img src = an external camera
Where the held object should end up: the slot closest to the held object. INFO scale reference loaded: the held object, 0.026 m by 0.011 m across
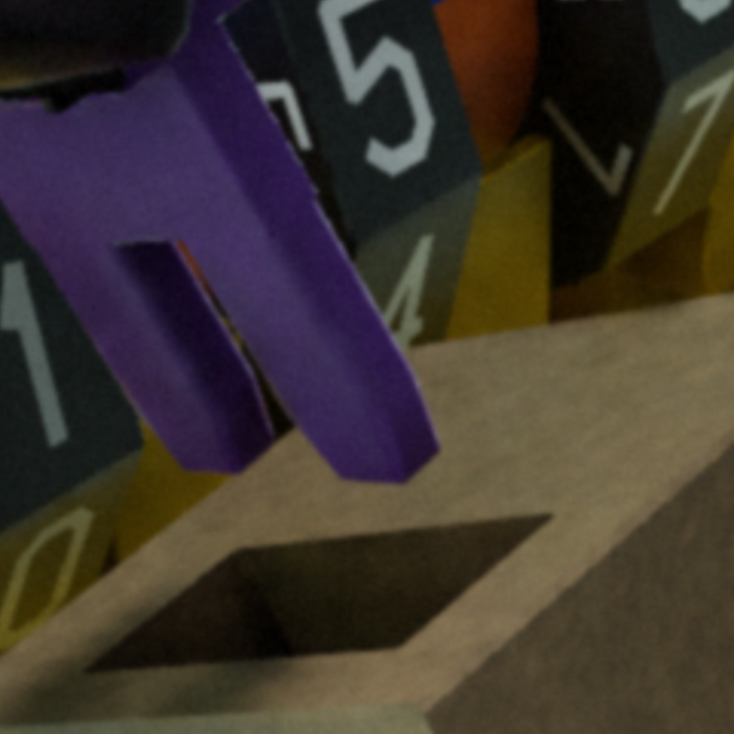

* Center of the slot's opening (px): (311, 595)
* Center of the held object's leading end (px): (313, 466)
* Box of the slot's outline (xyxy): [78, 512, 559, 673]
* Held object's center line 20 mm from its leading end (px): (135, 168)
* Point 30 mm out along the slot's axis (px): (58, 115)
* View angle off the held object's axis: 70 deg
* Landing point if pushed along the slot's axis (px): (353, 543)
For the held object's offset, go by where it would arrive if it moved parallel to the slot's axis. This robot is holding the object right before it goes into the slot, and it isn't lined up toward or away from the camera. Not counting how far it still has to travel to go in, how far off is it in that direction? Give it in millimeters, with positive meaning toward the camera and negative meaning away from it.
-5.3 mm
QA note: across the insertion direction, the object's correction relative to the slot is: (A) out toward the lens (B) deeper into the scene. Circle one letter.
A
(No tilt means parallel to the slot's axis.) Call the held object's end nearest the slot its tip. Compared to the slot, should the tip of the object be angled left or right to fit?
Left.
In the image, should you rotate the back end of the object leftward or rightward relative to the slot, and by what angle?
Rightward, 3°
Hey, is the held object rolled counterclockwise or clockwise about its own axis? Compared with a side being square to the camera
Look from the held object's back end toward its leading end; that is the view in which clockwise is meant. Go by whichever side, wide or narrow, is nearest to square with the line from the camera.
Counterclockwise
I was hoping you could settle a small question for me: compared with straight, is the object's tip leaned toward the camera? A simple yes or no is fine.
No
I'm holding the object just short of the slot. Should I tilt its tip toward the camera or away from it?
Toward the camera.
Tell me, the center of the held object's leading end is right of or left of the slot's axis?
Right
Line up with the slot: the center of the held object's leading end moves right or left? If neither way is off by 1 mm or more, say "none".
Left
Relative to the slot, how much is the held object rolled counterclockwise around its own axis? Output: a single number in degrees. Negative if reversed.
-8
